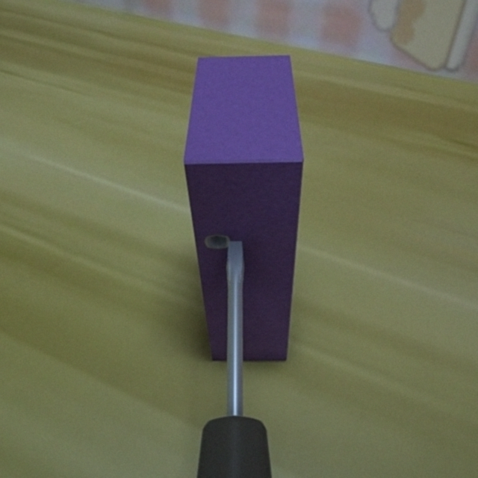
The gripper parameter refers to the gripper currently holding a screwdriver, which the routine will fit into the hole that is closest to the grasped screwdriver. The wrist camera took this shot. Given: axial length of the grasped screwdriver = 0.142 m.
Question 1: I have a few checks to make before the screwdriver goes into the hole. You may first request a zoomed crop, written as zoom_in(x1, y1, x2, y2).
zoom_in(150, 190, 320, 360)
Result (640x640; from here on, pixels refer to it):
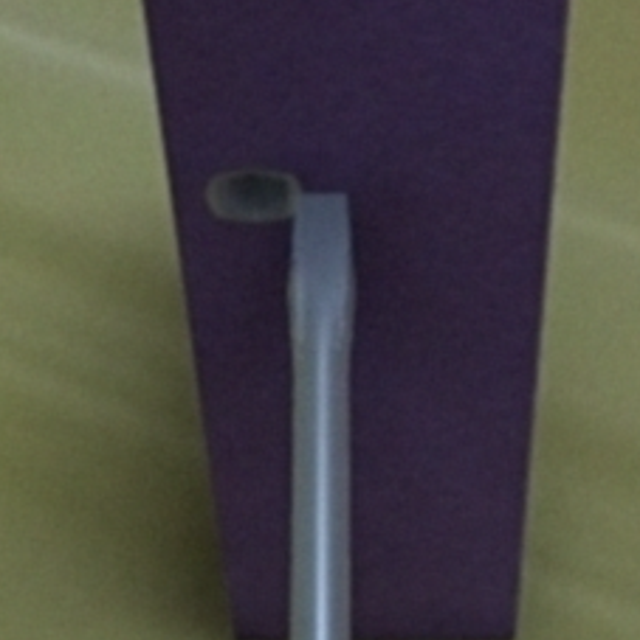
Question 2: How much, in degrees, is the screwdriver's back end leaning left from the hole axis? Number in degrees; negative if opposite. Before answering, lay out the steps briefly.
Leading end at (322,196)
20 mm back along its center line: (321,454)
If it were straight, that would be at (317,436)
The difference has a component of 4.9 px right
At about 16.25 px/mm, that's 4.9 / 16.25 = 0.3 mm
Its back end leans asin(0.3 / 20) = 1° that way, so its leading end points left
Final answer: -1
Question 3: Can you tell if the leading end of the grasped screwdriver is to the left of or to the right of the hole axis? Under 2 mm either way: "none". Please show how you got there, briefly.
Leading end at (322,196), hole at (254,196)
Gap along the axis ≈ 2.3 mm
Pushed straight in, it lands at (322,172)
Its miss has a component of 66.8 px right
Scale that way ≈ 14.29 px/mm
Offset = 66.8 / 14.29 = 4.7 mm
Final answer: right
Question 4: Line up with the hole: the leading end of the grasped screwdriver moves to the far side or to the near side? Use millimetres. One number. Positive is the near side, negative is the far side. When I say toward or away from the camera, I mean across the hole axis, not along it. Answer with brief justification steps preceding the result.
Leading end at (322,196), hole at (254,196)
Gap along the axis ≈ 2.3 mm
Pushed straight in, it lands at (322,172)
Its miss has a component of 26.7 px to the near side
Scale that way ≈ 9.7 px/mm
Offset = 26.7 / 9.7 = 2.8 mm
Final answer: -2.8
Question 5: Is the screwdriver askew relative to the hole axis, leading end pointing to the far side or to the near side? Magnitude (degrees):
6 deg to the near side
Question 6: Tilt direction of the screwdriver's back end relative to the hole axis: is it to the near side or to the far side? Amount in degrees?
6 deg to the far side
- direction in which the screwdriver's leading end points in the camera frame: [0.00, -0.80, 0.60]
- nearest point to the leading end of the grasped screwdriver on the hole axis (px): (253,220)
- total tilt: 6 deg
